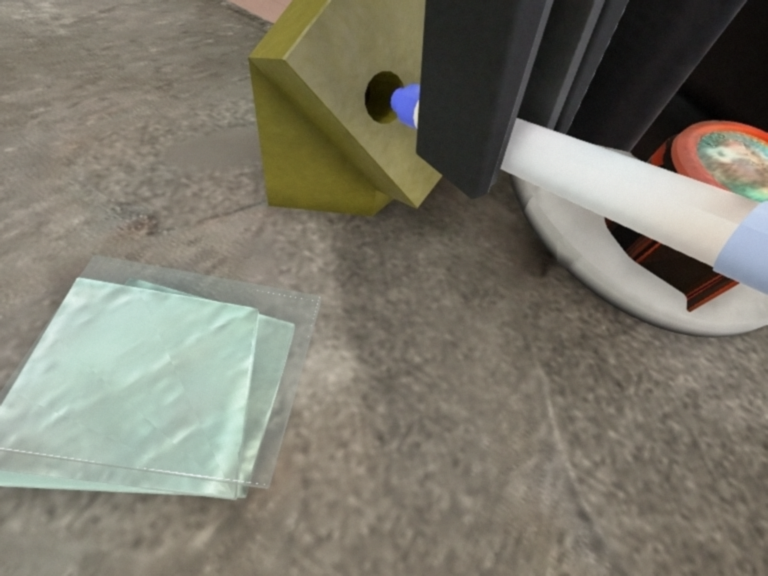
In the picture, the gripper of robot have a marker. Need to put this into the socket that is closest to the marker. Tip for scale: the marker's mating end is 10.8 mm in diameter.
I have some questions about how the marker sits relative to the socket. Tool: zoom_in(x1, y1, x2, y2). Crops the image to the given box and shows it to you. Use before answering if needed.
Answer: zoom_in(340, 50, 440, 150)
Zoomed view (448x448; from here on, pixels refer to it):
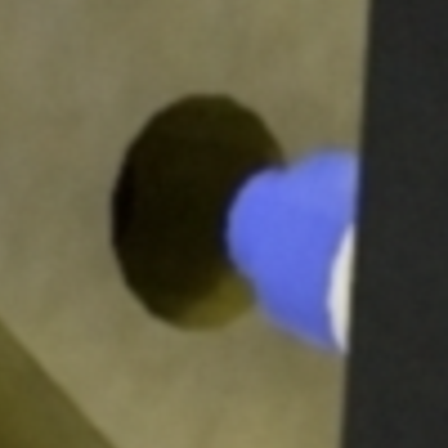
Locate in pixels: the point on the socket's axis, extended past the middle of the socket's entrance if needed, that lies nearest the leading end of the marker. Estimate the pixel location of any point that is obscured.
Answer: [268, 225]
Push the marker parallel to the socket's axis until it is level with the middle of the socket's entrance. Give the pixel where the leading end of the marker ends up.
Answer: [204, 214]
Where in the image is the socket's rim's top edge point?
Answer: [220, 93]
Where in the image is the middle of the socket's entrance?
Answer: [204, 215]
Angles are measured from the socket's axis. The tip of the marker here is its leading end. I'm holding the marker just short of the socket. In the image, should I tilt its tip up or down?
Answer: Down
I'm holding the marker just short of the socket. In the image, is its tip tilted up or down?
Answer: Up
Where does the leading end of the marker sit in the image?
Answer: [269, 224]
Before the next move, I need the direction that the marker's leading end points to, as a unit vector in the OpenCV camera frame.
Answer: [-0.57, -0.52, 0.63]
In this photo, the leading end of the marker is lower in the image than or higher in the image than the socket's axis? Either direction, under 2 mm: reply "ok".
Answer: ok
